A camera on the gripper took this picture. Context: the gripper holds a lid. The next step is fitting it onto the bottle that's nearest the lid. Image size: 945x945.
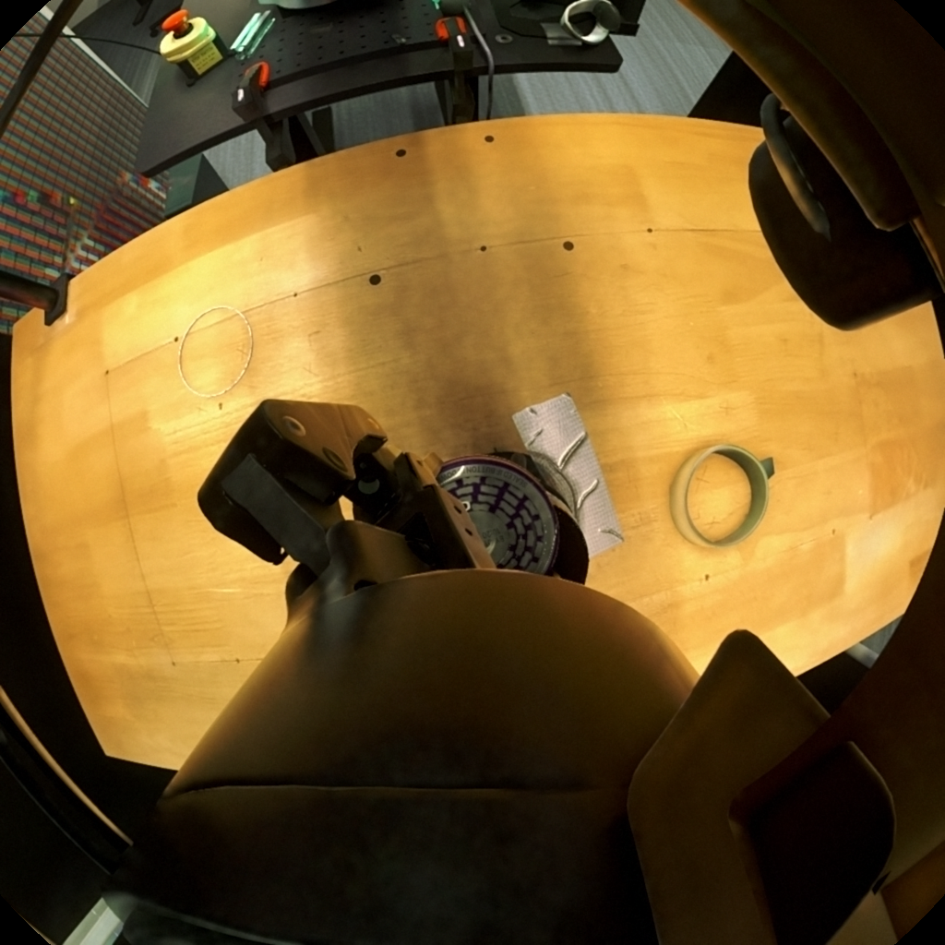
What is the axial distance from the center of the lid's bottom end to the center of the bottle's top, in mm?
13.8 mm
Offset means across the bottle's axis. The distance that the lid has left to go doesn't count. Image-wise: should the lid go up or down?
Down
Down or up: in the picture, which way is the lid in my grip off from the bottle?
up
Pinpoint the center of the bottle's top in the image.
[525, 569]
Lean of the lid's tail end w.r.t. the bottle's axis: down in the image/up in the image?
down
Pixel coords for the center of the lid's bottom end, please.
[477, 535]
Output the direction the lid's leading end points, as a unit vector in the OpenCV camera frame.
[-0.02, -0.15, 0.99]
